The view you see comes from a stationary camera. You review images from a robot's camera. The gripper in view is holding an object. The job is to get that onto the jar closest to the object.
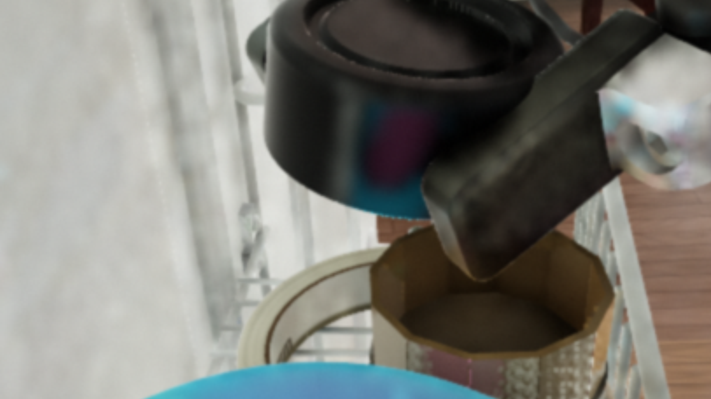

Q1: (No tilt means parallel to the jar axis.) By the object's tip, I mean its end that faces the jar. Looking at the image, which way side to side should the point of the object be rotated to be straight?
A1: Right
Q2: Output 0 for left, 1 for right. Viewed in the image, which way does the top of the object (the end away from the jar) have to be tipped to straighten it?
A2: 0
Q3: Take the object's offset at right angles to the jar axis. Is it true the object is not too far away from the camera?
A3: No
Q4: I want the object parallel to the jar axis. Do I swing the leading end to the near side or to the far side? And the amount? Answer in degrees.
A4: Near side, 2°
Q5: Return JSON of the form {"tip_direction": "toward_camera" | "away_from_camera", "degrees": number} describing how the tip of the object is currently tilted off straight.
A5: {"tip_direction": "away_from_camera", "degrees": 2}
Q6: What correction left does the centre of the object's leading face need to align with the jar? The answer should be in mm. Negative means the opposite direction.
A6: -13.8
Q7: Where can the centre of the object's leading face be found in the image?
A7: (398, 139)
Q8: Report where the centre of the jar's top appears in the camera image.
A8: (488, 280)
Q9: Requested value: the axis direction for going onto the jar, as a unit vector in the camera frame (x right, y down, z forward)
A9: [0.12, 0.82, 0.55]
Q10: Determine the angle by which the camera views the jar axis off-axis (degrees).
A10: 53°
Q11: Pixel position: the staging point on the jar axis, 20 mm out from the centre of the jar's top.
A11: (490, 171)
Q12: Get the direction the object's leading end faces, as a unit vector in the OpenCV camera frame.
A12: [-0.05, 0.79, 0.61]
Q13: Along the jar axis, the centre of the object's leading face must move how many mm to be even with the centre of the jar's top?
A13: 19.5 mm
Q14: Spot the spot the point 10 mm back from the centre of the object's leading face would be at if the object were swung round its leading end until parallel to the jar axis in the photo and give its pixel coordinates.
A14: (396, 82)
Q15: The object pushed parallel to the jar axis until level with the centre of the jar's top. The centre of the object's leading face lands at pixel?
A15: (402, 240)
